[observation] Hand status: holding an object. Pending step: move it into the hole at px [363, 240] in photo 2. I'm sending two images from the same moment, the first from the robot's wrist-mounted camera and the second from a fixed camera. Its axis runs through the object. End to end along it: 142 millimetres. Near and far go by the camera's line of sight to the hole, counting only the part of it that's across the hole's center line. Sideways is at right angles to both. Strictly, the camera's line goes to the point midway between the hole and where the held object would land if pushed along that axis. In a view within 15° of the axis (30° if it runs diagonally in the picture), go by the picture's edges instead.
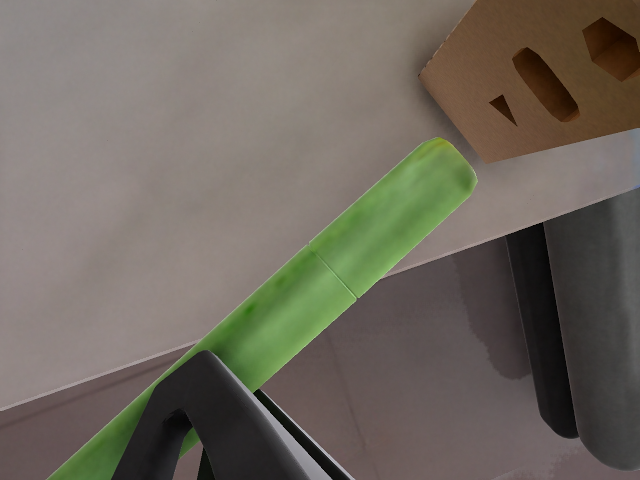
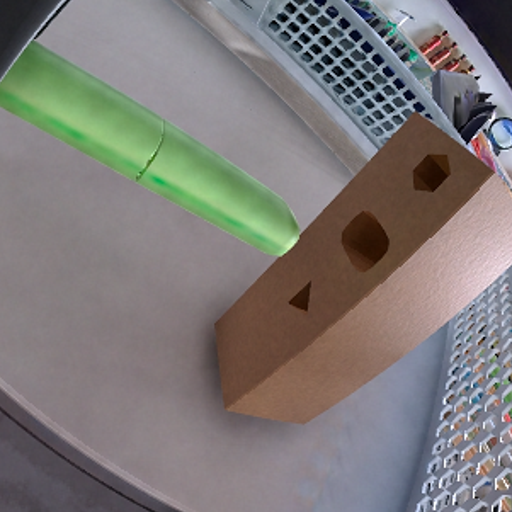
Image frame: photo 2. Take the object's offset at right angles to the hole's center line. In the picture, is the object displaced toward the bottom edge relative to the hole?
Yes

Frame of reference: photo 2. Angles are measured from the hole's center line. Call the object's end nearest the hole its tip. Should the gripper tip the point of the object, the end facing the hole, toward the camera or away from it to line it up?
Toward the camera

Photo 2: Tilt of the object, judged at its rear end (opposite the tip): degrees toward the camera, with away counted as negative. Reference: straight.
4°

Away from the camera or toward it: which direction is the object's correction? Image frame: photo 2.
Toward the camera.

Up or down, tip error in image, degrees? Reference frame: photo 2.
Down 2°

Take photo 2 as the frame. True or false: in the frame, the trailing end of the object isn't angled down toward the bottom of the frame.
True
